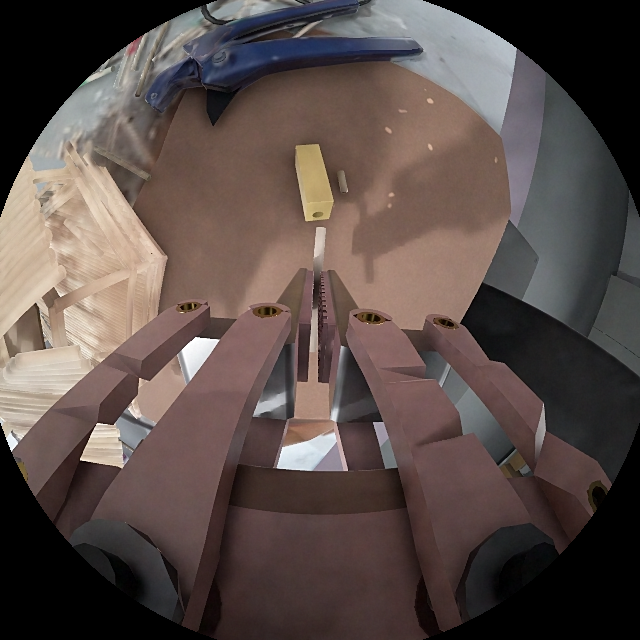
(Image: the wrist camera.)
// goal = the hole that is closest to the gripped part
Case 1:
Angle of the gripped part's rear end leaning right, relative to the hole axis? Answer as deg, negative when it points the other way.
-15
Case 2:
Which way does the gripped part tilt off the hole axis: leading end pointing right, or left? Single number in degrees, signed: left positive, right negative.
-15
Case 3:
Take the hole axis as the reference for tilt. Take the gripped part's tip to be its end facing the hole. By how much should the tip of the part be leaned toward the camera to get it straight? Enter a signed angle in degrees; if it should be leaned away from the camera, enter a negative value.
-11°
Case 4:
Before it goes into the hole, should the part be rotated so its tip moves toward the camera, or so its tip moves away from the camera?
It should be rotated so its tip moves away from the camera.
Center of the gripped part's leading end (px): (321, 228)
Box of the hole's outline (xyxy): [312, 211, 323, 217]
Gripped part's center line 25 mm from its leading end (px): (317, 277)
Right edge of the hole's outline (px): (323, 213)
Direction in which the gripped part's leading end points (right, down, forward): [0.08, -0.99, -0.14]
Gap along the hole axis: 8.1 mm
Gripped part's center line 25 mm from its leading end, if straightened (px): (330, 275)
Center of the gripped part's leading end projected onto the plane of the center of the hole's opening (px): (318, 214)
